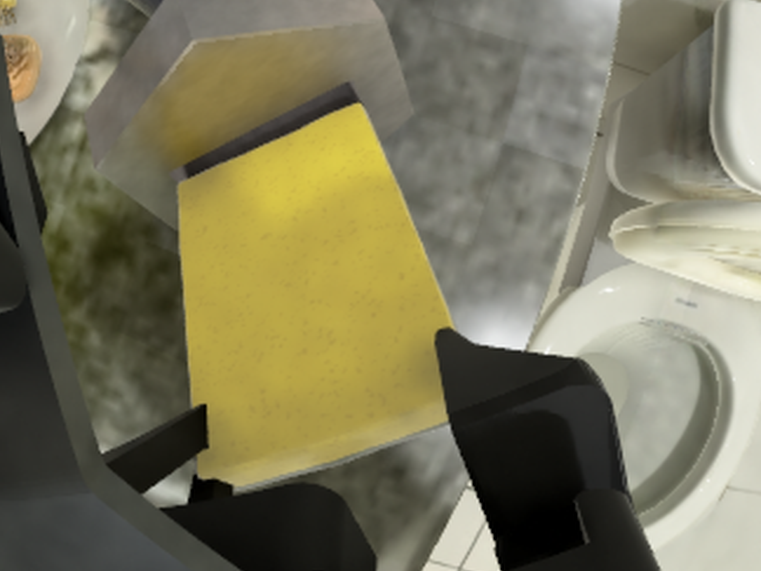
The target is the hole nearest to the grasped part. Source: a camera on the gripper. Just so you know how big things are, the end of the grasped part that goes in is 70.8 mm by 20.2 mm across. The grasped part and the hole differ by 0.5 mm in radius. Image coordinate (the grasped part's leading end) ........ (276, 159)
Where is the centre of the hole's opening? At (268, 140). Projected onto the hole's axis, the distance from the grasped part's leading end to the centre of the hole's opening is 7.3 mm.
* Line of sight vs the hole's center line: 57°
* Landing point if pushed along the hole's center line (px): (269, 143)
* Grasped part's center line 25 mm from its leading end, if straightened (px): (301, 219)
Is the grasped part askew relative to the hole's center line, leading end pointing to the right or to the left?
Right
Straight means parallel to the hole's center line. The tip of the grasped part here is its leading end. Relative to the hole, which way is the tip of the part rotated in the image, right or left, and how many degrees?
Right, 6 degrees
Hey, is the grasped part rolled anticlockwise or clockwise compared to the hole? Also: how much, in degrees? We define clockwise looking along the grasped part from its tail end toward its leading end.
1° anticlockwise
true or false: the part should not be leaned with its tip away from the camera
true
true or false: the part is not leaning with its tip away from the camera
false
